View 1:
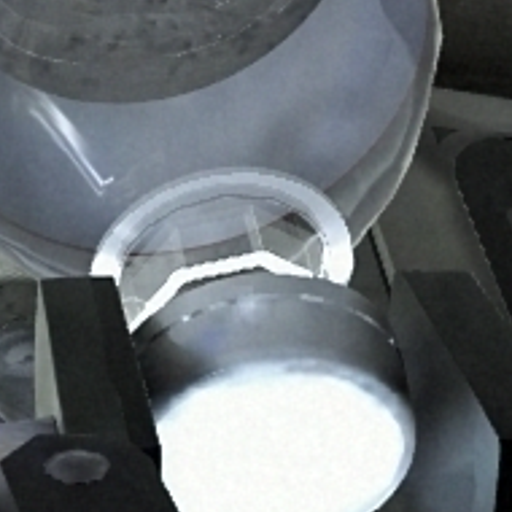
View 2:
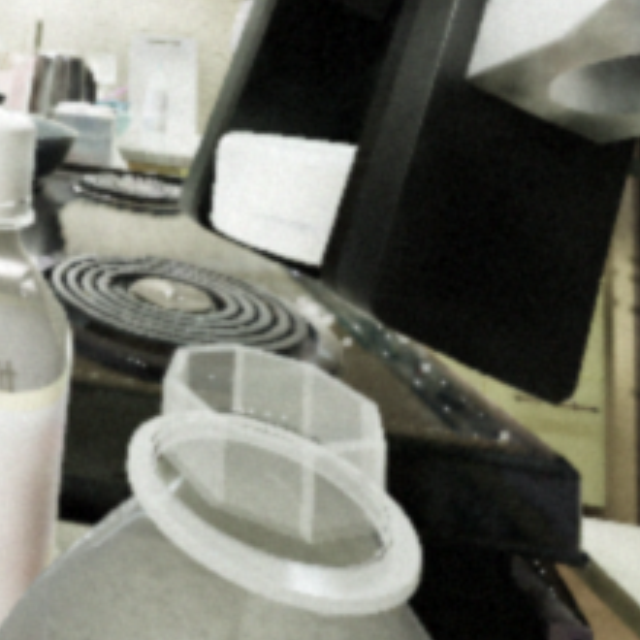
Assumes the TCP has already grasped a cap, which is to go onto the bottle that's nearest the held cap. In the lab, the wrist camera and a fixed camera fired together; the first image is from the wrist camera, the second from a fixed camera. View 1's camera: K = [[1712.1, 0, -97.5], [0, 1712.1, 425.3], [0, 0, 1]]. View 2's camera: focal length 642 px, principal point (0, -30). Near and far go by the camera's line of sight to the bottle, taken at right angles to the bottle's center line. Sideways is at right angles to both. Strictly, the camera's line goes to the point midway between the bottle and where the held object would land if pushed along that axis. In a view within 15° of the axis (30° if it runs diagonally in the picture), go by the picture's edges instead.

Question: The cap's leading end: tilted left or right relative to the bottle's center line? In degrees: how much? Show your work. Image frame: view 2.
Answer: Leading end at (336, 248)
10 mm back along its center line: (339, 161)
If it were straight, that would be at (339, 161)
The difference has a component of 0.5 px left
At about 9.48 px/mm, that's 0.5 / 9.48 = 0.1 mm
Its tail end leans asin(0.1 / 10) = 1° that way, so its leading end points right
Answer: right, 1°
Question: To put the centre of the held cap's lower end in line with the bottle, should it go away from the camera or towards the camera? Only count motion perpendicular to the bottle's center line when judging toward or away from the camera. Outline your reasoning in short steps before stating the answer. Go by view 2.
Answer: View 2: leading end at (336, 248), bottle at (269, 390)
View 1: leading end at (250, 380), bottle at (234, 336)
Let g be the gap along the axis, d the offset away from view 2's camera, and s the offset to the right in view 2
s ≈ 6.2 mm
In view 2 it looks 16.4 mm out along the axis: 0.93 g + 0.38 d - 0.01 s = 16.4
In view 1 it looks 4.5 mm out along the axis: 0.7 g - 0.53 d - 0.48 s = 4.5
Solving: g = 15.2 mm, d = 6.0 mm
Answer: towards
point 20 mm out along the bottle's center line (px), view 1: (267, 474)
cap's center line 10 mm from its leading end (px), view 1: (266, 455)
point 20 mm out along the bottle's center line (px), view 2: (279, 205)
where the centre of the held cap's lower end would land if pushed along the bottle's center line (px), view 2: (330, 385)
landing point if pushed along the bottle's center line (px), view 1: (225, 276)
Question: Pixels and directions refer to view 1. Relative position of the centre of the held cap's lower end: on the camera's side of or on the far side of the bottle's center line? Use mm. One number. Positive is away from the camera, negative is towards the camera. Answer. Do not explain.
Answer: -8.7
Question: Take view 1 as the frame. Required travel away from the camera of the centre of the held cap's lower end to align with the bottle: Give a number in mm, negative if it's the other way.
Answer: 8.7
